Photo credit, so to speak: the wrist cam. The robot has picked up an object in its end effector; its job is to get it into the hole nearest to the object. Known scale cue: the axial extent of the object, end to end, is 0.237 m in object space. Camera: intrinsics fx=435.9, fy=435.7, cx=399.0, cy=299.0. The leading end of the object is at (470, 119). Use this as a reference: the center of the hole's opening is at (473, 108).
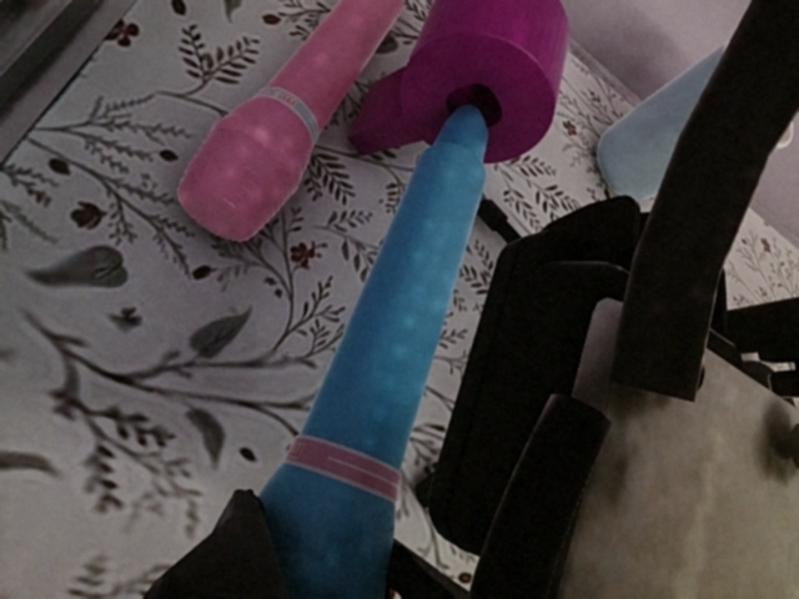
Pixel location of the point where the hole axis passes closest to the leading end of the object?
(471, 115)
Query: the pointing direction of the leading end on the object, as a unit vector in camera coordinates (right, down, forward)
[0.31, -0.84, 0.45]
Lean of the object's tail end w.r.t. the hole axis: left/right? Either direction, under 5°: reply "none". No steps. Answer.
none
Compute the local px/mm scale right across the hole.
2.0
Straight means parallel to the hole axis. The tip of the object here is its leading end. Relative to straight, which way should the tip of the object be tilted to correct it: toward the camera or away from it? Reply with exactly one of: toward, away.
toward
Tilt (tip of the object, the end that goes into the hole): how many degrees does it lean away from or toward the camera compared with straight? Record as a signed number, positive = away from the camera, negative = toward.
4°
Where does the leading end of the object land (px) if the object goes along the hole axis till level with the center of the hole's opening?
(472, 113)
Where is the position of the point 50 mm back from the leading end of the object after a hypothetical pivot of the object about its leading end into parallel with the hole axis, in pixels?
(445, 199)
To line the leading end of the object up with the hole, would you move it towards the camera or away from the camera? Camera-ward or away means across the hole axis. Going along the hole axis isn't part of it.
towards
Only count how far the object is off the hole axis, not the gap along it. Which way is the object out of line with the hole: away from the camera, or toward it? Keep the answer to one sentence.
It is out of line away from the camera.
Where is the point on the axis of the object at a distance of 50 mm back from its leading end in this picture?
(443, 193)
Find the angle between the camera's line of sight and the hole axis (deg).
42°
